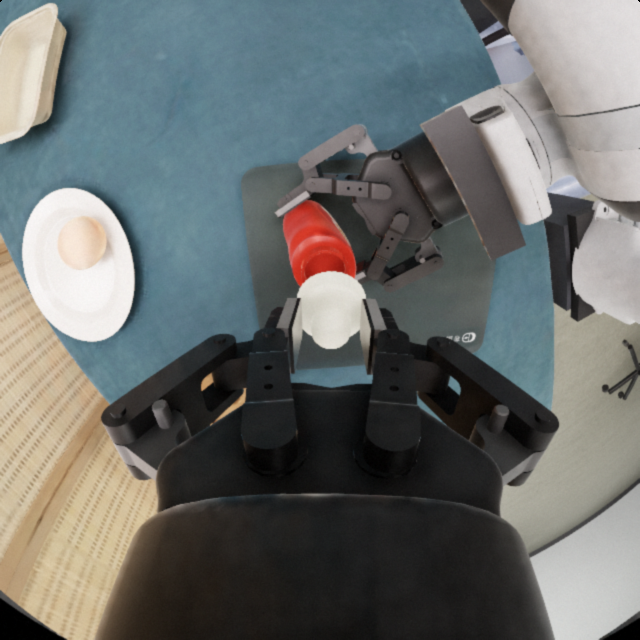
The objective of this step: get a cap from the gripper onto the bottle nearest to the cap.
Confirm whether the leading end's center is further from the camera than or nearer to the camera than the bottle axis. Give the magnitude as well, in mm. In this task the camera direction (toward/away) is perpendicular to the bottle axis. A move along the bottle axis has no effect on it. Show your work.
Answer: Leading end at [331, 300], bottle at [325, 273]
Gap along the axis ≈ 21.9 mm
Pushed straight on, it lands at [328, 287]
Its miss has a component of 14.4 px further from the camera
Scale that way ≈ 1.53 px/mm
Offset = 14.4 / 1.53 = 9.4 mm
Answer: 9.4 mm further
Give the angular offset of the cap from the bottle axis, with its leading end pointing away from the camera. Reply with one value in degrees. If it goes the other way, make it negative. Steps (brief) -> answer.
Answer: If it were straight, the cap would be seen about 23° from end-on
It's seen about 35° from end-on
Its back end leans 35 - 23 = 12° further from the camera, so its leading end points nearer to the camera
Answer: -12
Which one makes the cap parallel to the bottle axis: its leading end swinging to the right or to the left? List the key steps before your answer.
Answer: Leading end at [331, 300]
30 mm back along its center line: [330, 336]
If it were straight, that would be at [336, 324]
The difference has a component of 7.9 px to the left
At about 2.09 px/mm, that's 7.9 / 2.09 = 3.8 mm
Its back end leans asin(3.8 / 30) = 7° that way, so its leading end points to the right
Answer: left
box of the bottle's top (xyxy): [301, 250, 349, 296]
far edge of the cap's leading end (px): [337, 327]
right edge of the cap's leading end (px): [365, 296]
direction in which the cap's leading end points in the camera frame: [0.04, -0.63, 0.78]
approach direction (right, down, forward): [-0.05, -0.43, 0.90]
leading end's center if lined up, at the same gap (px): [328, 285]
